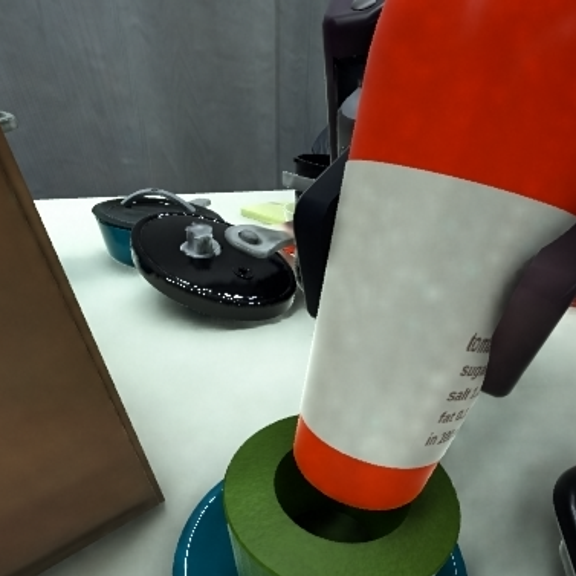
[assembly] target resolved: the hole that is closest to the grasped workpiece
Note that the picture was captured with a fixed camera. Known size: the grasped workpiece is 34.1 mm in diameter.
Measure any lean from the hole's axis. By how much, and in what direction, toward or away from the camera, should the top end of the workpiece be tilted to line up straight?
9° toward the camera
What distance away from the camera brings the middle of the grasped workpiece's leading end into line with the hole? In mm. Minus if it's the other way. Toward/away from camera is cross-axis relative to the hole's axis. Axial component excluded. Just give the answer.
-3.1
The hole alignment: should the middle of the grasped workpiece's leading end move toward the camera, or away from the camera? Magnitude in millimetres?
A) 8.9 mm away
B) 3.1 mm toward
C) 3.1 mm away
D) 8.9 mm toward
B
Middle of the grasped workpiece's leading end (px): (355, 468)
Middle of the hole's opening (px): (343, 482)
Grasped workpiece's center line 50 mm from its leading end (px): (448, 219)
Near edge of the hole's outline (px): (327, 539)
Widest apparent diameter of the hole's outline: 139 px
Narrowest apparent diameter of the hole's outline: 104 px
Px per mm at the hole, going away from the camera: 2.8
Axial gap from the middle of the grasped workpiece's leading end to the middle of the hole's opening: 2.9 mm
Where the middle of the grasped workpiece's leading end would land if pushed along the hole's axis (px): (353, 476)
